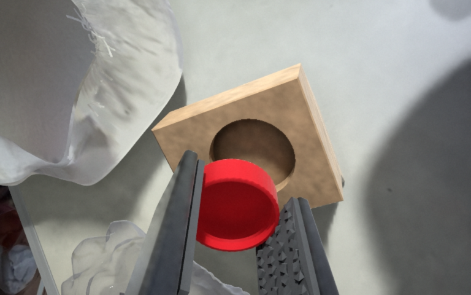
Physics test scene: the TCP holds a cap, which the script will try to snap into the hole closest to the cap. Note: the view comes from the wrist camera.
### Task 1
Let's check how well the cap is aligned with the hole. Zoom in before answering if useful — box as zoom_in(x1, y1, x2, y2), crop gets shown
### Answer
zoom_in(110, 55, 350, 295)
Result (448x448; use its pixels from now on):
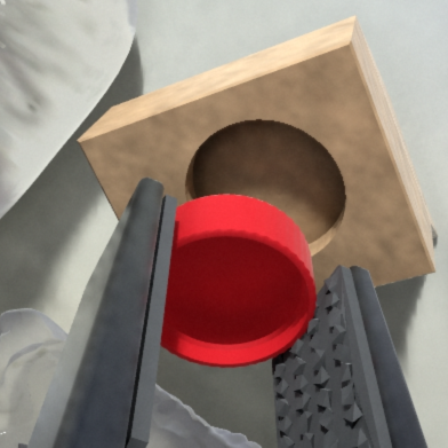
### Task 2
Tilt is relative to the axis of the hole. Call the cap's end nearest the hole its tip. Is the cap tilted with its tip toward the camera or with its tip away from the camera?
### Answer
It's tilted 3.0° with its tip toward the camera.
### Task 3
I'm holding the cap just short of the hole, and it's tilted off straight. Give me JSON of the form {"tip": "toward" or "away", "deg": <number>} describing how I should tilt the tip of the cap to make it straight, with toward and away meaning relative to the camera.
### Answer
{"tip": "away", "deg": 3.0}
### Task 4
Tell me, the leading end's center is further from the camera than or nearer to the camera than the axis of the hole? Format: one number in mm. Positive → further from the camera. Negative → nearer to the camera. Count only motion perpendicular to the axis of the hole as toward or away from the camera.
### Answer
-1
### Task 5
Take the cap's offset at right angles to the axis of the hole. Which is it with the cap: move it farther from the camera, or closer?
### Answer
Move it farther from the camera, 1 mm.
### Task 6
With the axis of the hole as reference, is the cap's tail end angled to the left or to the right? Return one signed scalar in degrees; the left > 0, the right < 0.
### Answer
-12.4
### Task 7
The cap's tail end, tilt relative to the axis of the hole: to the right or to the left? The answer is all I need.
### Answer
right
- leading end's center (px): (226, 261)
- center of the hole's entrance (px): (263, 196)
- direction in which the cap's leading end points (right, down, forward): [0.00, -0.51, 0.86]
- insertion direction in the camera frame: [0.19, -0.41, 0.89]
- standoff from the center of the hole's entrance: 32 mm
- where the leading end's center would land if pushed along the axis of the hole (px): (255, 187)
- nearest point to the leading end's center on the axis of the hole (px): (236, 272)
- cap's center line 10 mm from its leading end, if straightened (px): (215, 291)
